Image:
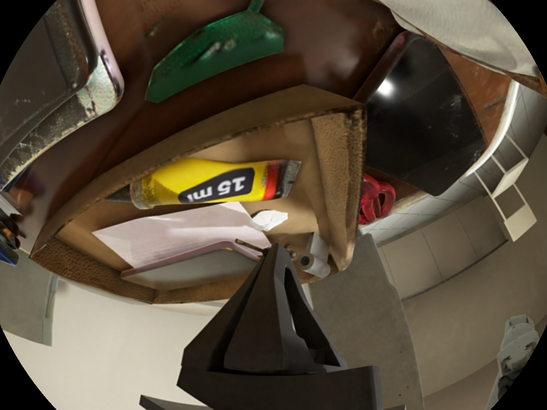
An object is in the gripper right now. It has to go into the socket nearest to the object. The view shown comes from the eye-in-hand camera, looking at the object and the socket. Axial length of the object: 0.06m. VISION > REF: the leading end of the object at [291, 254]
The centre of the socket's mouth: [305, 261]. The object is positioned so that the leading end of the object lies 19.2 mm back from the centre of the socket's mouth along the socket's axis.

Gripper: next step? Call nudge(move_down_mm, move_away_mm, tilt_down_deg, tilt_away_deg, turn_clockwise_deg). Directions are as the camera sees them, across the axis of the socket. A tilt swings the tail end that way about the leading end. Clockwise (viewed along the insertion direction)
nudge(0.0, -2.2, -8, 8, 0)
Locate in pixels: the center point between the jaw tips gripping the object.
[277, 251]
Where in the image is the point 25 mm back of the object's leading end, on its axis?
[273, 251]
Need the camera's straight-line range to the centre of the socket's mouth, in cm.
16.0 cm
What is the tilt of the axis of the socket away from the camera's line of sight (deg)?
27.0
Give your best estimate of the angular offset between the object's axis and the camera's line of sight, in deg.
24.9
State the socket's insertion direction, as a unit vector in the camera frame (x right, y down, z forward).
[0.53, 0.43, 0.73]
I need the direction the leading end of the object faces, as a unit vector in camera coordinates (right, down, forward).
[0.49, 0.27, 0.83]
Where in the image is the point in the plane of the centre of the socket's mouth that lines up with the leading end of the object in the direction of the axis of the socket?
[302, 259]
